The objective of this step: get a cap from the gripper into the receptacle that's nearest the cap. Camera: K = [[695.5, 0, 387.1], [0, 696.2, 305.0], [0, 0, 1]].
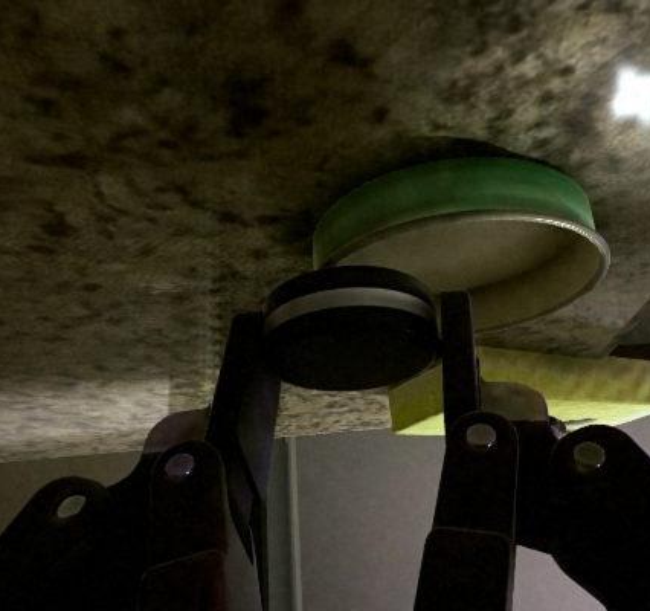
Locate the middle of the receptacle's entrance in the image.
(457, 290)

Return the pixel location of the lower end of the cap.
(348, 307)

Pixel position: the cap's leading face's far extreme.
(358, 341)

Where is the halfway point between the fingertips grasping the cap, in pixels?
(351, 330)

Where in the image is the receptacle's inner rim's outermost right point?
(599, 275)

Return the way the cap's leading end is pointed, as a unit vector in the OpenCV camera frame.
[-0.08, -0.89, 0.45]

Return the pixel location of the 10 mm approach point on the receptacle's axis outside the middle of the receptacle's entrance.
(462, 328)

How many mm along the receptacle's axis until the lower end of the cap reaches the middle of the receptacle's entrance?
4.6 mm

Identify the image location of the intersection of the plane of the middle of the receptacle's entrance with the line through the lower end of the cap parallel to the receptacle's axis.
(347, 289)

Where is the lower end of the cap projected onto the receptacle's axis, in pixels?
(459, 308)

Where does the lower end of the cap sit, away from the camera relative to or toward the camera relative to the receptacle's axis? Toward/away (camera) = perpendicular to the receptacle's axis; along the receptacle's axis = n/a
toward

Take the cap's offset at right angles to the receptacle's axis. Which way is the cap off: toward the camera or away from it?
Toward the camera, 8.4 mm.

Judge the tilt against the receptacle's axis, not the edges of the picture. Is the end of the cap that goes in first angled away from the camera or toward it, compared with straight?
away

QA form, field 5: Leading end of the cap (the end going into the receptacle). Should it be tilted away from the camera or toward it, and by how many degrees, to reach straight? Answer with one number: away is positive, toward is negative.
-5°

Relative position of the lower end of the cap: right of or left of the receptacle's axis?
left

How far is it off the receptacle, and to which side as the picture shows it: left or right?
26.5 mm to the left

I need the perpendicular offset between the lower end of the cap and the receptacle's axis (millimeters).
27.8 mm

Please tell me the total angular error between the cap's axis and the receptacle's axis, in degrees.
5°
